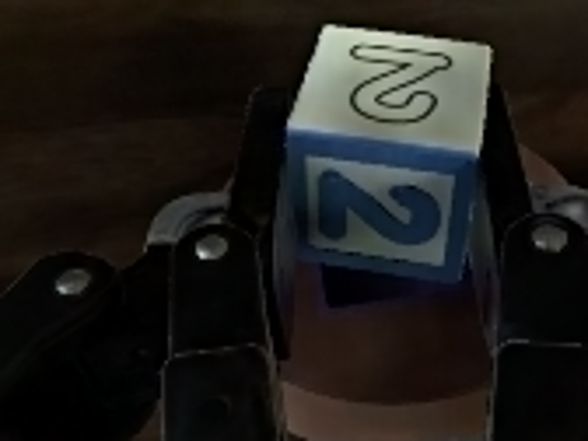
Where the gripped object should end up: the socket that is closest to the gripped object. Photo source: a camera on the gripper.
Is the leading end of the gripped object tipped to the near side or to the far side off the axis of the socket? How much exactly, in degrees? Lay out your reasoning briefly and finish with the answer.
Leading end at (387, 212)
30 mm back along its center line: (395, 83)
If it were straight, that would be at (382, 80)
The difference has a component of 2.7 px to the near side
At about 3.53 px/mm, that's 2.7 / 3.53 = 0.8 mm
Its rear end leans asin(0.8 / 30) = 2° that way, so its leading end points to the far side
Final answer: Far side, 2°
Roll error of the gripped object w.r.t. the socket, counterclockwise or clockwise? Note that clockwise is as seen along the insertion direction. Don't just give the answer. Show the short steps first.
Across its leading end, its midline runs from (308, 201) to (468, 223)
Matched to the socket, that would run from (307, 220) to (466, 204)
So it's rolled about 19° clockwise
Final answer: Clockwise
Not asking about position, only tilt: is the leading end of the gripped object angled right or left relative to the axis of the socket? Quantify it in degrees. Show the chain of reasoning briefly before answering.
Leading end at (387, 212)
30 mm back along its center line: (395, 83)
If it were straight, that would be at (382, 80)
The difference has a component of 13.0 px right
At about 6.09 px/mm, that's 13.0 / 6.09 = 2.1 mm
Its rear end leans asin(2.1 / 30) = 4° that way, so its leading end points left
Final answer: Left, 4°
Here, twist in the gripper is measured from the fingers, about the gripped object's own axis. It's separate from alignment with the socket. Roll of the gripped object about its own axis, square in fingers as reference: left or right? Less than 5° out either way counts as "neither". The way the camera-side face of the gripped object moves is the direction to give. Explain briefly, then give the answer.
Across its leading end, its midline runs from (308, 201) to (468, 223)
Square in the fingers, that would run from (307, 211) to (468, 212)
So it's rolled about 10° left
Final answer: Left
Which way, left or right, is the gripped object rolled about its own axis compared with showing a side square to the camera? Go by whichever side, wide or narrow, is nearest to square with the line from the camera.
Left
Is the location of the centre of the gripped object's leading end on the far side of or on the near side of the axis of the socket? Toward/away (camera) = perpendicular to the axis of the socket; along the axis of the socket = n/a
Near side
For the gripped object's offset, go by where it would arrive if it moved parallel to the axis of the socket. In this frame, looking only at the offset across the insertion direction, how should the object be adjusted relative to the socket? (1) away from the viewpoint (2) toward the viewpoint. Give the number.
1
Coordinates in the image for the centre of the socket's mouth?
(395, 235)
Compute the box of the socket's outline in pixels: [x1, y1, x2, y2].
[307, 170, 493, 309]
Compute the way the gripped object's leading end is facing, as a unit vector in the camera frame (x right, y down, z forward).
[-0.01, 0.71, 0.70]
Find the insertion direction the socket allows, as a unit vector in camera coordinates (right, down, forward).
[0.06, 0.73, 0.68]
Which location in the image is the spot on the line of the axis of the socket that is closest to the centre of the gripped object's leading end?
(393, 191)
